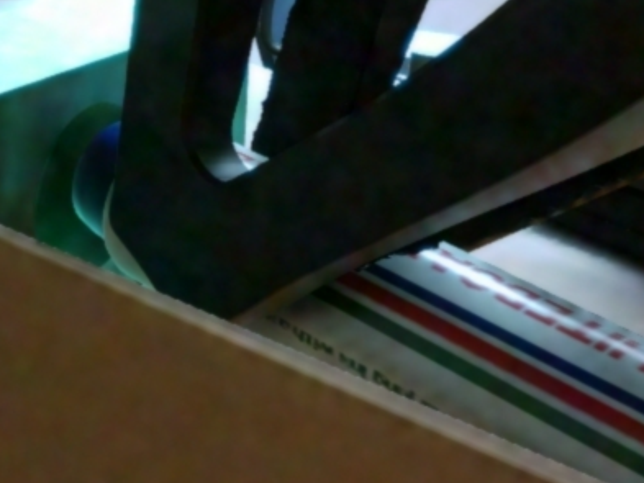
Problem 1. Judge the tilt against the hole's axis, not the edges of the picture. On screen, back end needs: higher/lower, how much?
Higher, 9.1°
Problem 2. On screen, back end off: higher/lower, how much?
Lower, 9.1°
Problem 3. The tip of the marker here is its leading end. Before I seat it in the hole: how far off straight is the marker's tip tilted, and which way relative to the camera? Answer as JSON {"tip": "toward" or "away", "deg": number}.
{"tip": "away", "deg": 9.5}
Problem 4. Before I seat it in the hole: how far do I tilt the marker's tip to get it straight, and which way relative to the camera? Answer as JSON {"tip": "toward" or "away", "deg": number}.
{"tip": "toward", "deg": 9.5}
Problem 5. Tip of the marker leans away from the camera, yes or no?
Yes
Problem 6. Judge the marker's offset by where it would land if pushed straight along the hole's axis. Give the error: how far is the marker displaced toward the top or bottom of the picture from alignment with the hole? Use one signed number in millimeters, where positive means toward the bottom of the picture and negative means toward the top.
-2.5 mm
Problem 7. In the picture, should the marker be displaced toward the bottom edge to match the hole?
Yes
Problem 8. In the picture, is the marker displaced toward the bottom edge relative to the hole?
No
